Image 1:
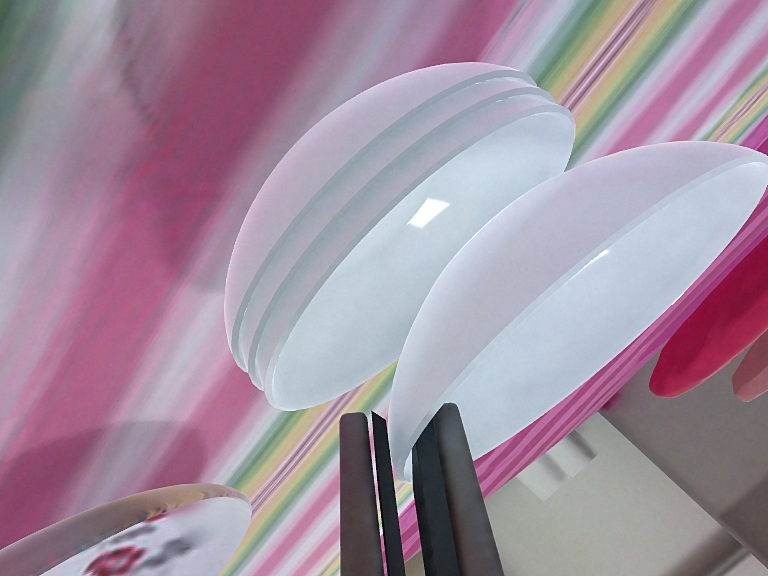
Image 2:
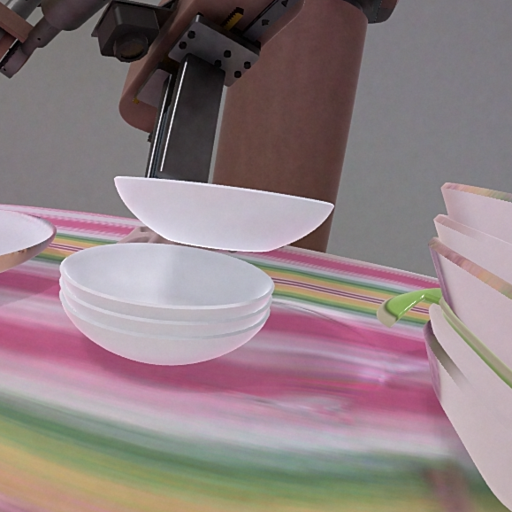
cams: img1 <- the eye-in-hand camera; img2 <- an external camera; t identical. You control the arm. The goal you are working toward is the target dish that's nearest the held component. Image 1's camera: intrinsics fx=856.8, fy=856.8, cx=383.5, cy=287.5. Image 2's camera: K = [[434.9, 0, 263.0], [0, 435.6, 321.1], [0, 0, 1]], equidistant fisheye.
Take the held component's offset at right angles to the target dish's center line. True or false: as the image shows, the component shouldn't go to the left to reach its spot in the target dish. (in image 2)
False
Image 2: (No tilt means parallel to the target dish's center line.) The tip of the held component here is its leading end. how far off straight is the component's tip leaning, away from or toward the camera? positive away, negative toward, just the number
-5.4°
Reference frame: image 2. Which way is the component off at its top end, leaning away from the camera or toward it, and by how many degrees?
Away from the camera, 5.4°
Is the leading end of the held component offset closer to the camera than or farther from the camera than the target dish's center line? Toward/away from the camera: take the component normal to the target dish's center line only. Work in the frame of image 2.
Farther
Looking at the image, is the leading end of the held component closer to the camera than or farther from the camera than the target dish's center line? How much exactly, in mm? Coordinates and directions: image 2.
Farther, 1.6 mm
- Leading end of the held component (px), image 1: (511, 253)
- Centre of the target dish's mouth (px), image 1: (428, 270)
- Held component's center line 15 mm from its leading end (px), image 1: (568, 316)
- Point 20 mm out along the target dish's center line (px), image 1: (501, 344)
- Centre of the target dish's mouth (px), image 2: (168, 268)
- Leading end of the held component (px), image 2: (217, 242)
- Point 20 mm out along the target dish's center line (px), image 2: (174, 214)
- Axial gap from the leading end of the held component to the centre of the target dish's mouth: 11.6 mm
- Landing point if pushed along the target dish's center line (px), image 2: (213, 272)
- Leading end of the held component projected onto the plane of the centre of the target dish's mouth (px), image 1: (465, 209)
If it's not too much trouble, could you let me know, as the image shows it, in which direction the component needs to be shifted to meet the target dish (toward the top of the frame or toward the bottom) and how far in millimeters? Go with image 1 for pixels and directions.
Toward the bottom of the frame, 12.8 mm
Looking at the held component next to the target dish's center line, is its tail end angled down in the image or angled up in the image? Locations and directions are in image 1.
Down
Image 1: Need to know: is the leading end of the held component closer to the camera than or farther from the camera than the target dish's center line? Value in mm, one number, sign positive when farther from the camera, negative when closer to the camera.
-10.8
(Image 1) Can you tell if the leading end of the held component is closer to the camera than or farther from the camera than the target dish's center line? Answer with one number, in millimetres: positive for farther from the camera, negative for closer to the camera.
-10.8
